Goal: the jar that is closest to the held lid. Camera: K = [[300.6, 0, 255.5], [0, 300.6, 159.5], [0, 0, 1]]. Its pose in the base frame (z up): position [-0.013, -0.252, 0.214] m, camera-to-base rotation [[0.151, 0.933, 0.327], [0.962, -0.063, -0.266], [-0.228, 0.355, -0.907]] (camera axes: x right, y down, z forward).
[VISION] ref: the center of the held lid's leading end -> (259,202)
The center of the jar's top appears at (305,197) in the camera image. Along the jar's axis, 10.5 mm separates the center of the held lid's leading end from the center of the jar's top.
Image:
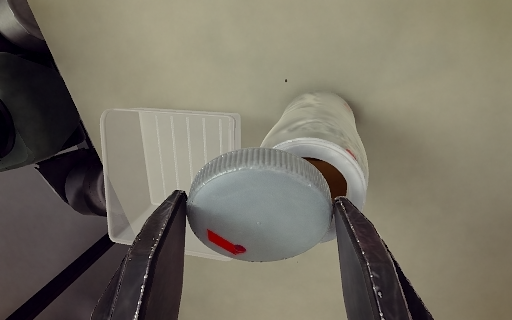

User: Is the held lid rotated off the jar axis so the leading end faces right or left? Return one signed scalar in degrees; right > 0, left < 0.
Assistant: -14

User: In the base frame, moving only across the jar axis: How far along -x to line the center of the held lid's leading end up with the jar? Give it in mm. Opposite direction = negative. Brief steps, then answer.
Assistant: Move right ≈ 15.7 mm, along [0.37, 0.93, 0.00]
Move to the far side ≈ -2.1 mm, along [0.93, -0.37, 0.00]
x: 15.7 × 0.37 + -2.1 × 0.93 = 3.9 mm
Answer: -3.9

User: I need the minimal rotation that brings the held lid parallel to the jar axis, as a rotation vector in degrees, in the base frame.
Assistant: [8, -19, 0]

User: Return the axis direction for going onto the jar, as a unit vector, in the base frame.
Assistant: [0.00, 0.00, -1.00]

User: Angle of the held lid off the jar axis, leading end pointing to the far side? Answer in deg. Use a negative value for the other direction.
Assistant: -15

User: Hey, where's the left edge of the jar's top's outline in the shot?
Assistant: (251,180)

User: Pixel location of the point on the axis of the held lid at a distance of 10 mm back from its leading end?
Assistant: (258,224)

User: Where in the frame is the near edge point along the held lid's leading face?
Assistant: (277,148)

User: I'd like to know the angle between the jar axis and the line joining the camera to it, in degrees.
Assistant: 28°

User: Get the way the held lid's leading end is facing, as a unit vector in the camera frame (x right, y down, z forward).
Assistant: [0.04, -0.62, 0.78]

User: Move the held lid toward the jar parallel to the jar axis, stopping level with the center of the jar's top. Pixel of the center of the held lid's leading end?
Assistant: (265,189)
